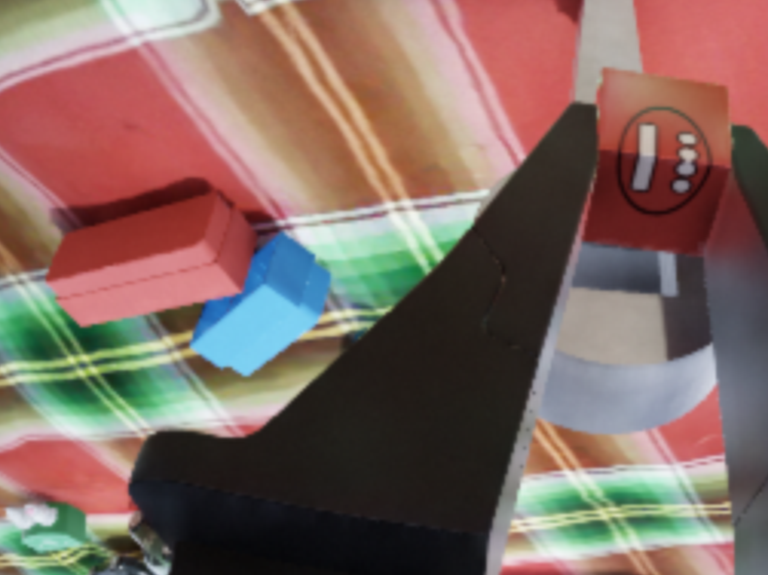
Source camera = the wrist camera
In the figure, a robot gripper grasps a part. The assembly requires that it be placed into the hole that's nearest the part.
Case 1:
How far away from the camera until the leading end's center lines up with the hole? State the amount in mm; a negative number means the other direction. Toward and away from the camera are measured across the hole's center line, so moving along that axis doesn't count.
4

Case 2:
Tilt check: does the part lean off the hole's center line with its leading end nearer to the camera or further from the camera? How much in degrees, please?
1° nearer

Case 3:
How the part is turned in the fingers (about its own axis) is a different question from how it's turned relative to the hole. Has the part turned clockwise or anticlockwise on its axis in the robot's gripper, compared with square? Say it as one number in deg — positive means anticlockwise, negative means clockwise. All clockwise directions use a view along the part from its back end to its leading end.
0

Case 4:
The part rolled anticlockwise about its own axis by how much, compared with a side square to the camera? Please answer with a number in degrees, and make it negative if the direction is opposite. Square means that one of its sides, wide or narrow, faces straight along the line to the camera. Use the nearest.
9

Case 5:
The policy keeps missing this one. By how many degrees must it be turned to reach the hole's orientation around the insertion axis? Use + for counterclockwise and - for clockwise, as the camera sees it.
3°

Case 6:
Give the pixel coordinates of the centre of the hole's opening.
[615, 246]

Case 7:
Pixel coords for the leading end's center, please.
[642, 206]

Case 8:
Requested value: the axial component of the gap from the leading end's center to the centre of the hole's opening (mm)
14

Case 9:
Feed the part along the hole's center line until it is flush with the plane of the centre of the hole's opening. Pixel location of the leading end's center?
[626, 270]
